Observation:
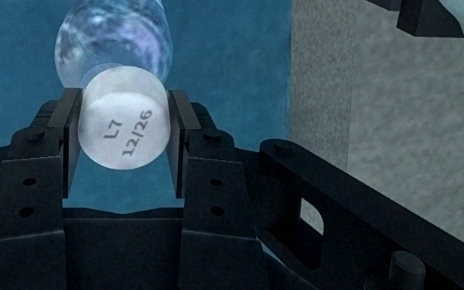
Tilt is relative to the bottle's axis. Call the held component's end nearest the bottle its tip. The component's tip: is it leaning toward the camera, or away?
toward
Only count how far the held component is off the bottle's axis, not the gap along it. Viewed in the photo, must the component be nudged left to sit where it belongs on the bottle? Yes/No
Yes
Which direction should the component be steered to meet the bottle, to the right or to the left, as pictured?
It should be steered to the left.
